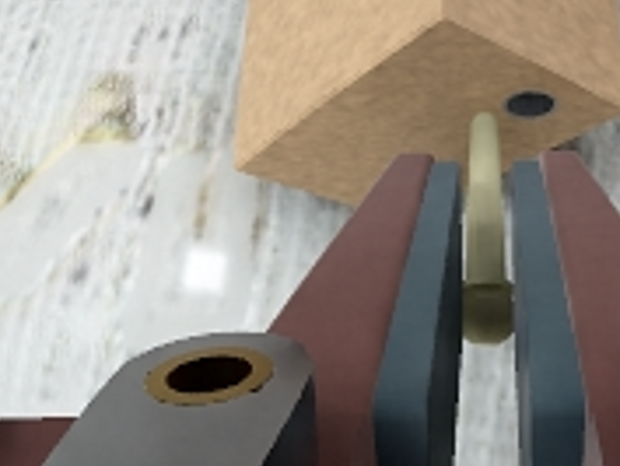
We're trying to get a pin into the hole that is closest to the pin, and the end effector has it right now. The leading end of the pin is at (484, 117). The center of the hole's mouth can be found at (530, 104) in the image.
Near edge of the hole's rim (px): (530, 92)
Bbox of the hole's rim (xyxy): [506, 92, 553, 116]
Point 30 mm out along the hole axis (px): (542, 335)

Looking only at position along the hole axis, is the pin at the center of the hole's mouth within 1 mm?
Yes
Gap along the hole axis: 0.2 mm
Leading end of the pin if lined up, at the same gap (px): (530, 106)
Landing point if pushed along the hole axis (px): (484, 115)
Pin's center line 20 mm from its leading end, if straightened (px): (489, 264)

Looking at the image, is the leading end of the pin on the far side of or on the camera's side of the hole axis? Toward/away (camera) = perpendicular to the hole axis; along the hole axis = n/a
Far side

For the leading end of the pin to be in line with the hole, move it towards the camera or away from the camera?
Towards
